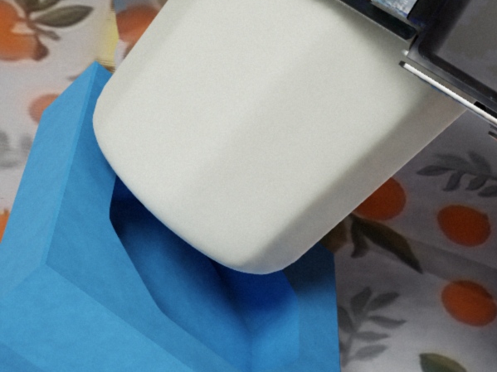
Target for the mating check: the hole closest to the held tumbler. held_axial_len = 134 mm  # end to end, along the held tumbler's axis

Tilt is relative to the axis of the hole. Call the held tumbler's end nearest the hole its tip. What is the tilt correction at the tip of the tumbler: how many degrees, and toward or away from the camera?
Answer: 10° away from the camera

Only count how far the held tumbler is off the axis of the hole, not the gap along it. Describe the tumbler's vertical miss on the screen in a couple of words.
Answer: Too far up

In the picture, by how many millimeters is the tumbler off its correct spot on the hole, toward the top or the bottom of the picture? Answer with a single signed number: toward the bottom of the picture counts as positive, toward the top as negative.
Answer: -19.0 mm

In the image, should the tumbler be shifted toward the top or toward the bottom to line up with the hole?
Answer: Toward the bottom

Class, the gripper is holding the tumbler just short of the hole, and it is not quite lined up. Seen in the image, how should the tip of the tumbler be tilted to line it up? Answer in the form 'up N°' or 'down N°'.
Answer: up 6°

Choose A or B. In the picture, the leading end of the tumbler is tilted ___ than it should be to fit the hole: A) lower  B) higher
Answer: A

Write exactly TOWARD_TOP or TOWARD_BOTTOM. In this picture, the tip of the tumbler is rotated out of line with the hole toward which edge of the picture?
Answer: TOWARD_BOTTOM
